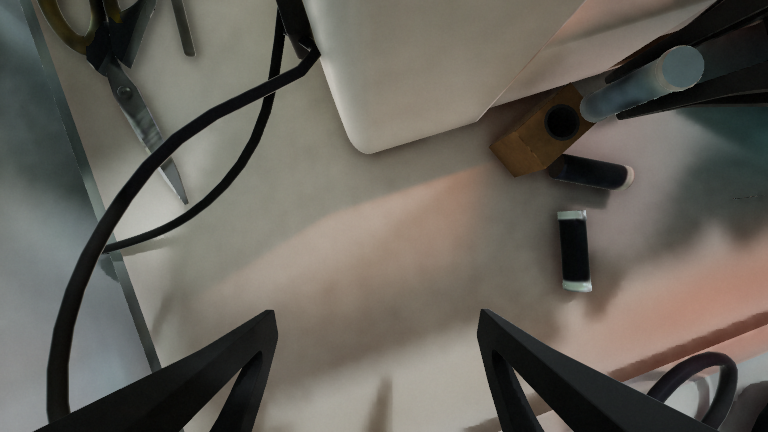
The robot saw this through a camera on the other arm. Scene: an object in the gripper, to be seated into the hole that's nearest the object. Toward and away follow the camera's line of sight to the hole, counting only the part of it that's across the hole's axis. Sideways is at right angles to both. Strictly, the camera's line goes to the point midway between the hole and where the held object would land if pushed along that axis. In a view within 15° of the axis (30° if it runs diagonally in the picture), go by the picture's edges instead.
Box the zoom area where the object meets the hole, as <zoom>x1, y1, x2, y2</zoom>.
<zoom>498, 0, 768, 270</zoom>
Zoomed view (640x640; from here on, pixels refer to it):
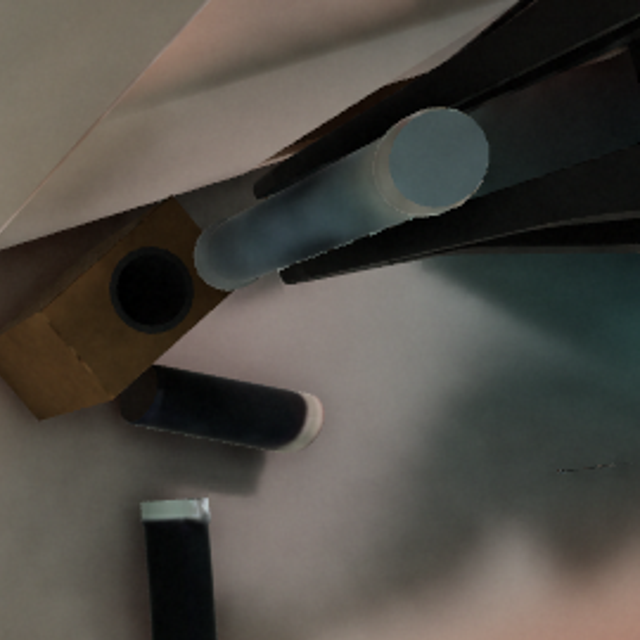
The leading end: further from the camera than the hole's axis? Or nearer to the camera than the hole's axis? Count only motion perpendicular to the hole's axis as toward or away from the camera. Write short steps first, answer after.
Leading end at (228, 255), hole at (151, 290)
Gap along the axis ≈ 22.5 mm
Pushed straight in, it lands at (162, 287)
Its miss has a component of 11.0 px further from the camera
Scale that way ≈ 3.59 px/mm
Offset = 11.0 / 3.59 = 3.1 mm
Answer: Further
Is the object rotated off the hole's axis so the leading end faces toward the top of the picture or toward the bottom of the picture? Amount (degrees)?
1° up
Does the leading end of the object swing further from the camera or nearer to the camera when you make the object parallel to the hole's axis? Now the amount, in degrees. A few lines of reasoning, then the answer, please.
Leading end at (228, 255)
50 mm back along its center line: (437, 159)
If it were straight, that would be at (471, 134)
The difference has a component of 38.0 px nearer to the camera
At about 5.77 px/mm, that's 38.0 / 5.77 = 6.6 mm
Its tail end leans asin(6.6 / 50) = 8° that way, so its leading end points further from the camera
Answer: 8° nearer
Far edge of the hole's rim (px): (182, 274)
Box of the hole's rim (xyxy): [117, 254, 186, 325]
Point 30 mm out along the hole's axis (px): (242, 244)
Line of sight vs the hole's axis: 38°
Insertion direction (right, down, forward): [-0.06, 0.01, 1.00]
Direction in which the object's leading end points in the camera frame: [0.05, -0.07, 1.00]
